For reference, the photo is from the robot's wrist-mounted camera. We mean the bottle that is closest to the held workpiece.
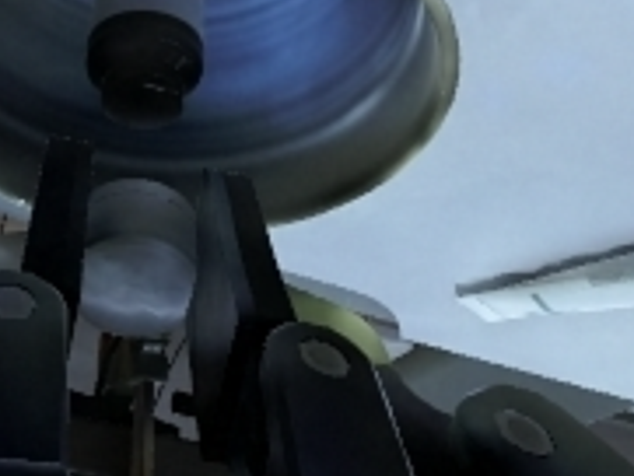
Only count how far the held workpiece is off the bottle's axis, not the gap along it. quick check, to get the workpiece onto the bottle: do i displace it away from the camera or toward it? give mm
away from the camera, 1.7 mm
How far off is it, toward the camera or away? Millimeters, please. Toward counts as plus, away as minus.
+1.7 mm
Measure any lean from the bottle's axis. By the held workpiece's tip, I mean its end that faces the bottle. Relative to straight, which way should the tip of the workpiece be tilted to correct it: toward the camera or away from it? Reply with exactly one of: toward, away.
toward
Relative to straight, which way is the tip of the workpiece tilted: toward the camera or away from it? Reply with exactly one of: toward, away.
away
